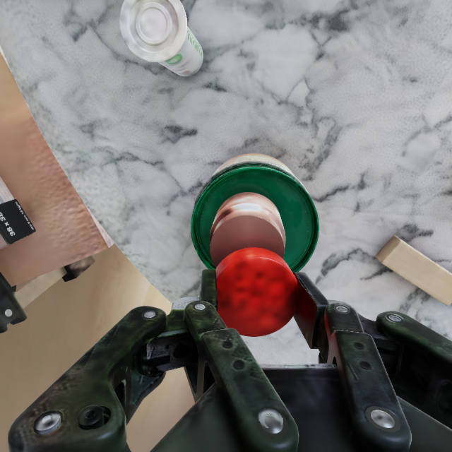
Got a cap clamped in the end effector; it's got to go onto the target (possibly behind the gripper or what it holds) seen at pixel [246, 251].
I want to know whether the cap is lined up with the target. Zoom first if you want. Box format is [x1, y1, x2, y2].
[140, 130, 350, 340]
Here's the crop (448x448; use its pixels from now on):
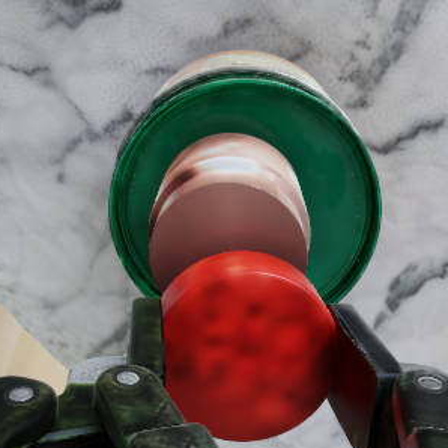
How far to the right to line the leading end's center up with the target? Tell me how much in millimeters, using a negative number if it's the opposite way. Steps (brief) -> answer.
Leading end at (239, 333), target at (227, 258)
Gap along the axis ≈ 5.8 mm
Pushed straight on, it lands at (239, 322)
Its miss has a component of 12.7 px to the right
Scale that way ≈ 3.94 px/mm
Offset = 12.7 / 3.94 = 3.2 mm
Final answer: -3.2
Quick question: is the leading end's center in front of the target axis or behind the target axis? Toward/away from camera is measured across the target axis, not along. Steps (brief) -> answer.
Leading end at (239, 333), target at (227, 258)
Gap along the axis ≈ 5.8 mm
Pushed straight on, it lands at (239, 322)
Its miss has a component of 63.8 px away from the viewer
Scale that way ≈ 3.58 px/mm
Offset = 63.8 / 3.58 = 17.8 mm
Final answer: Behind
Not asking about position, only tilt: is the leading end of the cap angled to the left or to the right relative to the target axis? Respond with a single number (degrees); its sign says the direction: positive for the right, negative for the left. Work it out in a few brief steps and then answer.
Leading end at (239, 333)
10 mm back along its center line: (244, 352)
If it were straight, that would be at (239, 354)
The difference has a component of 5.4 px to the right
At about 4.25 px/mm, that's 5.4 / 4.25 = 1.3 mm
Its tail end leans asin(1.3 / 10) = 7° that way, so its leading end points to the left
Final answer: -7
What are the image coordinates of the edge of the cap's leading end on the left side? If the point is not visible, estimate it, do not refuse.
(151, 336)
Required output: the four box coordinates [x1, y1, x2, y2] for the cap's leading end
[152, 251, 326, 411]
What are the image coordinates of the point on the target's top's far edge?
(226, 330)
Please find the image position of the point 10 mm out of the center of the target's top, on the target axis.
(227, 275)
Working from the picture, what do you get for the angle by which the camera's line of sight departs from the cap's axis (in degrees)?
27°
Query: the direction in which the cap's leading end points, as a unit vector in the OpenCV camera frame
[-0.05, -0.26, 0.96]
